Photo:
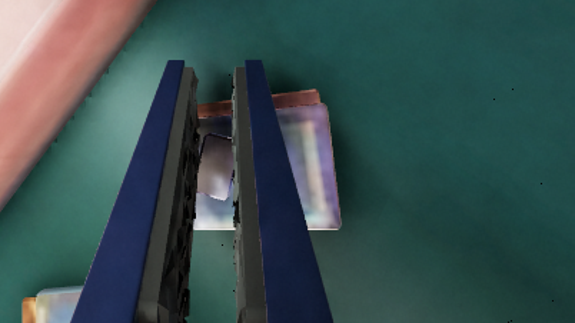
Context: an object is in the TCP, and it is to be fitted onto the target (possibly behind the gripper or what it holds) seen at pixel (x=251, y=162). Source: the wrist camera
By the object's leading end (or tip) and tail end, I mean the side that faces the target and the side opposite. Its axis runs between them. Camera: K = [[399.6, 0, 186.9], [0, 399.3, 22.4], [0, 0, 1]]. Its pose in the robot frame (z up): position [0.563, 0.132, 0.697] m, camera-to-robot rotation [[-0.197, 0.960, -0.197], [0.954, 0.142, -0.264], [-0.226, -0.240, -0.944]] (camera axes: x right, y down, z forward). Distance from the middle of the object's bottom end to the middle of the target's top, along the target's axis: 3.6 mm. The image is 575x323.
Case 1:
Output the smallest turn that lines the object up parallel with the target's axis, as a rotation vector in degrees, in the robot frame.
[8, -3, 0]
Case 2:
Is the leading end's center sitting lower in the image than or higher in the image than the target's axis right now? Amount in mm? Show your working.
Leading end at [216, 164], target at [251, 162]
Gap along the axis ≈ 3.6 mm
Pushed straight on, it lands at [218, 163]
Its miss has a component of 1.3 px down in the image
Scale that way ≈ 4.36 px/mm
Offset = 1.3 / 4.36 = 0.3 mm
So: 0.3 mm lower
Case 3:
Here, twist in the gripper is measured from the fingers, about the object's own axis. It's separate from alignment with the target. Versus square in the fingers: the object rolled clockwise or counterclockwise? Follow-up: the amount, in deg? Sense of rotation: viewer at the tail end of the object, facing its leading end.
14° clockwise
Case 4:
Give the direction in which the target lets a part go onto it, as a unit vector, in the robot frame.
[0.00, 0.00, -1.00]
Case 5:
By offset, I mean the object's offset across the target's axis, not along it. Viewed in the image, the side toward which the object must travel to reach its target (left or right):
Right
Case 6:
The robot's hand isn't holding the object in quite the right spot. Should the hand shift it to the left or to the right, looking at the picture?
It should shift it to the right.
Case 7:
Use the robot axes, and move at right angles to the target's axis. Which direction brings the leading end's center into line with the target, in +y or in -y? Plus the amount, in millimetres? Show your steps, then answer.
Move right ≈ 7.8 mm, along [-0.20, 0.98, 0.00]
Move down in the image ≈ -0.3 mm, along [0.98, 0.20, 0.00]
y: 7.8 × 0.98 + -0.3 × 0.2 = 7.6 mm
So: 7.6 mm +y
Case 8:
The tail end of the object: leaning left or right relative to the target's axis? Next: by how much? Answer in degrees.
Can't tell exactly from this view: somewhere between 2° left and 26° right. A closer look or another angle would help.
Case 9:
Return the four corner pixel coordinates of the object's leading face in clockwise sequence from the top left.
[205, 130], [240, 140], [228, 199], [192, 188]
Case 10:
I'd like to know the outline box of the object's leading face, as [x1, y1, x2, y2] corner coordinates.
[192, 130, 240, 199]
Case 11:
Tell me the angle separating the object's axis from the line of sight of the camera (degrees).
10
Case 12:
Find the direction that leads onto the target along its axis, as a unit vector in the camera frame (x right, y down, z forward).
[0.23, 0.24, 0.94]
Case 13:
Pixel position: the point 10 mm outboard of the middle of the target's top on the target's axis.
[247, 166]
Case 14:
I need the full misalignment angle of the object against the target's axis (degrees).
9
